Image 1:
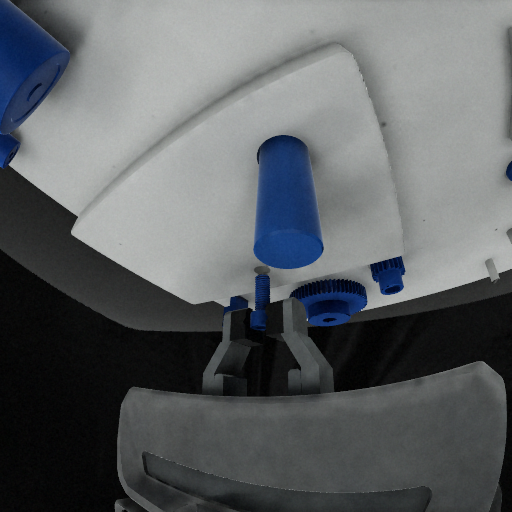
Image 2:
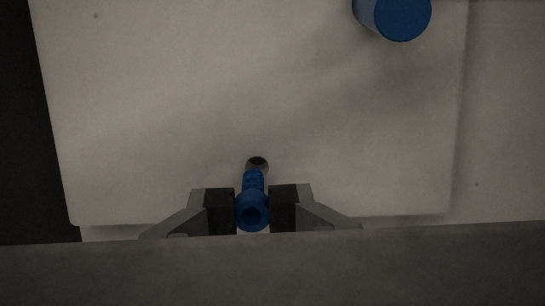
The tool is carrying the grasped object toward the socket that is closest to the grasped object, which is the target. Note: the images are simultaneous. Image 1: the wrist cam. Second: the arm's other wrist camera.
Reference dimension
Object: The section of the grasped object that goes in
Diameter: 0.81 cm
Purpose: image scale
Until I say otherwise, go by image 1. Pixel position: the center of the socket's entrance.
(262, 270)

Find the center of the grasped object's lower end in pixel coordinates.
(262, 277)

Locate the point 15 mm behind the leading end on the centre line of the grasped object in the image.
(262, 303)

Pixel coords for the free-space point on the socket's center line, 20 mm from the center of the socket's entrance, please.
(260, 304)

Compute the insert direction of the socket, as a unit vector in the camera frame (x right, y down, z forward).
[0.04, -0.84, 0.54]

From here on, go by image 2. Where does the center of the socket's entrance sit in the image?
(256, 167)

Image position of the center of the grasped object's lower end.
(253, 177)

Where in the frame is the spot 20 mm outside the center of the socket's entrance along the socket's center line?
(255, 189)

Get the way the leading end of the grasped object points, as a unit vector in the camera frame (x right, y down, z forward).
[-0.01, -0.41, 0.91]

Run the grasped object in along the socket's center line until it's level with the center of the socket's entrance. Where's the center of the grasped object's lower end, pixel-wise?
(253, 175)

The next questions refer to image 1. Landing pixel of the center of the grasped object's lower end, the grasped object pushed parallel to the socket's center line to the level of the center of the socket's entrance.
(262, 273)

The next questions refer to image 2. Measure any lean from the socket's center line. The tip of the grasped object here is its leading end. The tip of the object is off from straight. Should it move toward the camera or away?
away

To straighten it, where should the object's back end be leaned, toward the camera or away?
It should be leaned toward the camera.

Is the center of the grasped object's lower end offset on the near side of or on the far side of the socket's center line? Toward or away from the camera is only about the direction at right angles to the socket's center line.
far side

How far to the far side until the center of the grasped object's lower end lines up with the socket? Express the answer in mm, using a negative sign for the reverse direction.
-3.2
